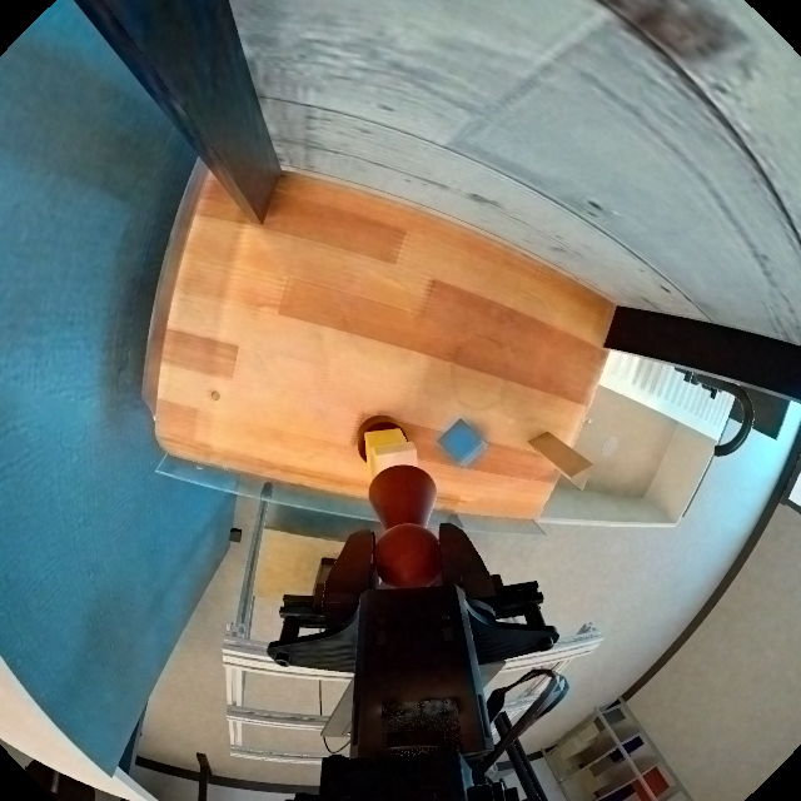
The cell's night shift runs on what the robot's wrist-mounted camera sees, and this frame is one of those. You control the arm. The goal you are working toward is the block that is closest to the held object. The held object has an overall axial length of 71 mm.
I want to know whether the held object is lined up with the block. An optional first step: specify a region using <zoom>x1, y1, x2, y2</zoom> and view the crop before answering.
<zoom>210, 360, 490, 640</zoom>
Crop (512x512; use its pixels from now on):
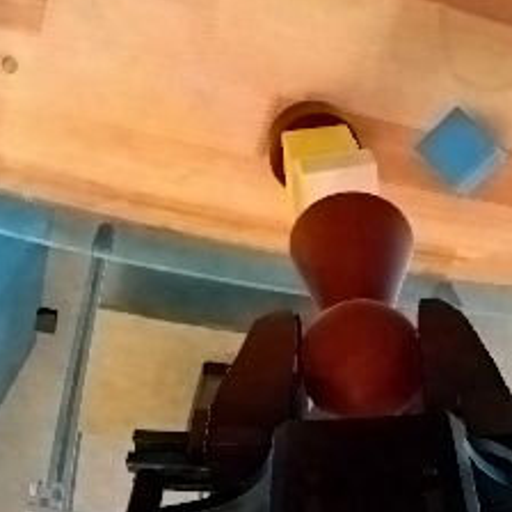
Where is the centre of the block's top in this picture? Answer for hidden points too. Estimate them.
[342, 202]
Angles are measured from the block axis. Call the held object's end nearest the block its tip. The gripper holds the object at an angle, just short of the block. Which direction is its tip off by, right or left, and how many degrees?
Right, 9 degrees
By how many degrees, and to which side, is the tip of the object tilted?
9° to the right
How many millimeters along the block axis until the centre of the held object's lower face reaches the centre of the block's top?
42.4 mm
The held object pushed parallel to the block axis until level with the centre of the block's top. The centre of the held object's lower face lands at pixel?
[327, 183]
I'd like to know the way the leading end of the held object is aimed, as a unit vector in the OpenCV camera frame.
[-0.03, -0.30, 0.95]
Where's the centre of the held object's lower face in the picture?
[351, 244]
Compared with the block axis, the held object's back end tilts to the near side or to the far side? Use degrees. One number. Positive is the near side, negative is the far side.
4
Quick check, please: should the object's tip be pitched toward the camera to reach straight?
Yes
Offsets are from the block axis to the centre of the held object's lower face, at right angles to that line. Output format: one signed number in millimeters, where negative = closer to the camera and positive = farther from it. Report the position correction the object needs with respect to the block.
9.9
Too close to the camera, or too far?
Too close.
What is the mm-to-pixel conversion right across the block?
2.6
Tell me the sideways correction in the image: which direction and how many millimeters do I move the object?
Right, 2.7 mm
